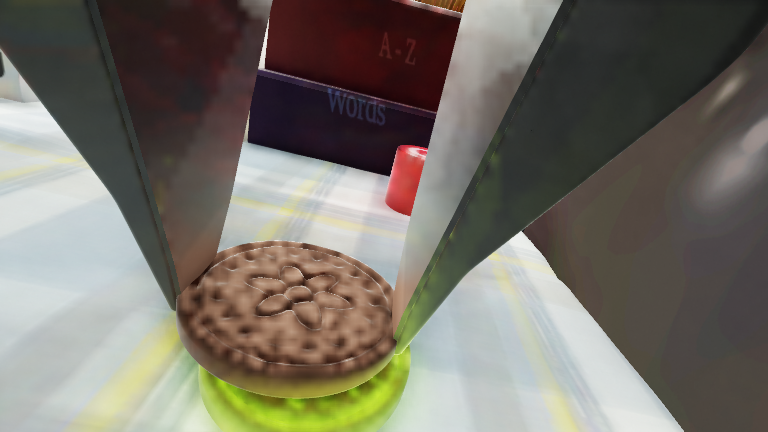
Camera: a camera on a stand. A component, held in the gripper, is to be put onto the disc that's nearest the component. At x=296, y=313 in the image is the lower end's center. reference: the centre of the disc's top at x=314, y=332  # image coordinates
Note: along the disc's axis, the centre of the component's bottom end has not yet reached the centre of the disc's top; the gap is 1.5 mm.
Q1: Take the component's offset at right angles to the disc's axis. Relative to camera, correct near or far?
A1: Near
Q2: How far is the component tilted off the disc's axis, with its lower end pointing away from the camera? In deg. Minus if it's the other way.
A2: 0
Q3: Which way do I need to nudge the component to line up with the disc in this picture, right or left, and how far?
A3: Right, 4.6 mm
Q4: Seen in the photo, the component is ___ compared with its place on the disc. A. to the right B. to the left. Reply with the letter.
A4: B
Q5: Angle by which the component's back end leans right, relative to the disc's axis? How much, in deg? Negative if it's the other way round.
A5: +1
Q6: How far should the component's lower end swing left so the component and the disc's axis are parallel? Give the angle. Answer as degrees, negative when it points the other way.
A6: -1
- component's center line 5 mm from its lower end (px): x=299, y=295
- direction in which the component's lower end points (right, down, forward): [-0.24, 0.89, 0.39]
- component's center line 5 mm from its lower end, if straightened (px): x=299, y=295
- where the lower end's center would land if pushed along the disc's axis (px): x=295, y=318
